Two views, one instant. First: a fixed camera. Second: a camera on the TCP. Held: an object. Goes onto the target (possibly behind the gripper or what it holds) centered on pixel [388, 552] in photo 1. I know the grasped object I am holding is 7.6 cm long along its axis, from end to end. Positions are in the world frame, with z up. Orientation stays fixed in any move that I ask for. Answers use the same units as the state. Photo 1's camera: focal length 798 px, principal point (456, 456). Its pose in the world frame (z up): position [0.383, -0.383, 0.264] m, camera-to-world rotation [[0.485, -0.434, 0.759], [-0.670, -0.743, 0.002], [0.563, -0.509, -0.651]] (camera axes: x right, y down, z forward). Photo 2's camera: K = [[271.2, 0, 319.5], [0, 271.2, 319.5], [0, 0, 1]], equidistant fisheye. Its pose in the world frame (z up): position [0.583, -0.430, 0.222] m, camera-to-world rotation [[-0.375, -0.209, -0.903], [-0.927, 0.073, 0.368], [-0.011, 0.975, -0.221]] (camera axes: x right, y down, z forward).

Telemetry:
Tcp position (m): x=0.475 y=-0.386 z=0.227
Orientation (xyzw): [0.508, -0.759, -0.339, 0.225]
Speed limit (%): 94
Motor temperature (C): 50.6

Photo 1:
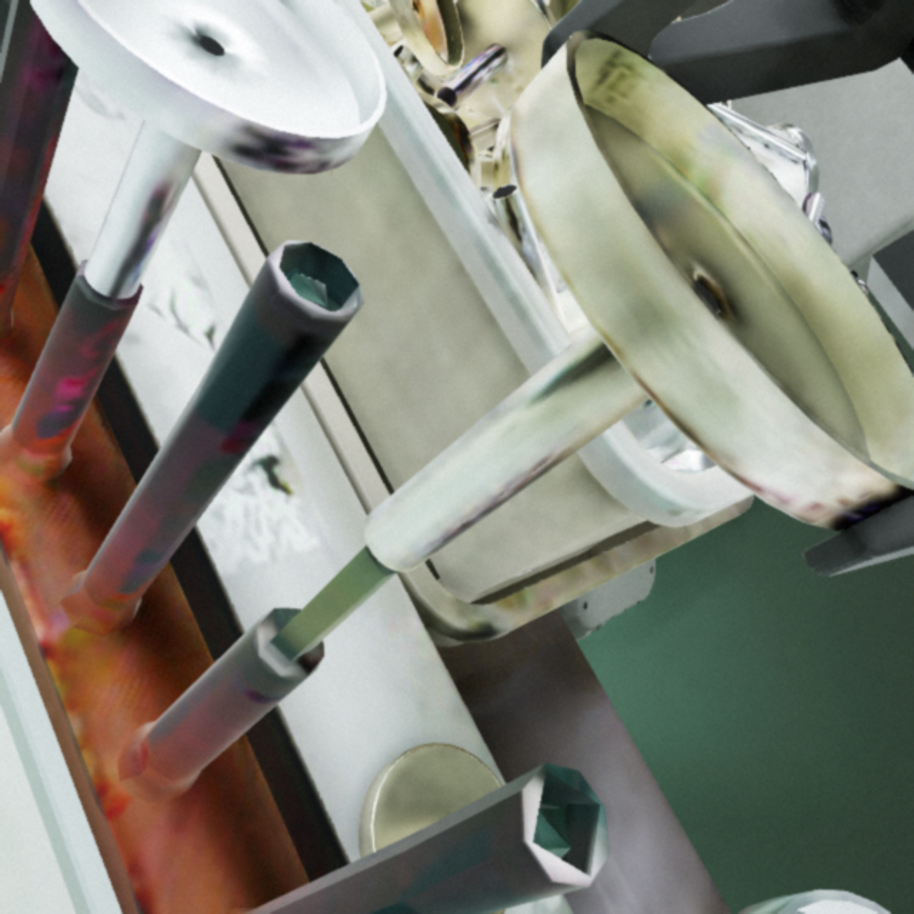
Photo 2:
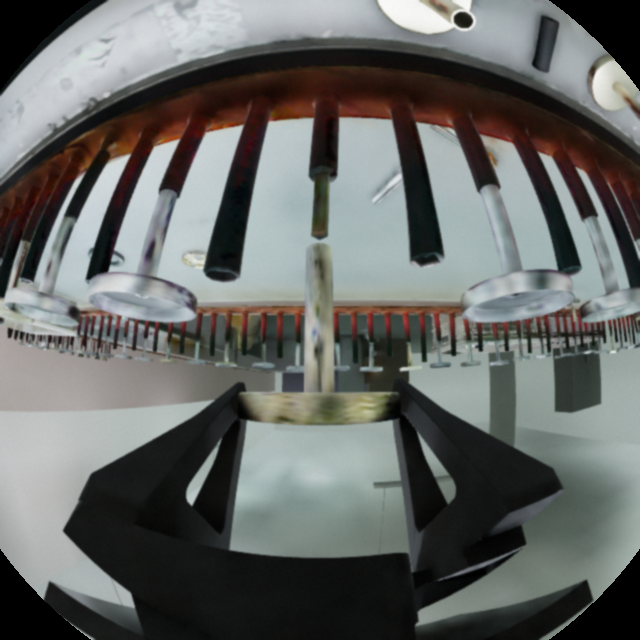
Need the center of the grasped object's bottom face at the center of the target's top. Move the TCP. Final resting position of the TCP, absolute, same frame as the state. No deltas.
x=0.477 y=-0.387 z=0.221
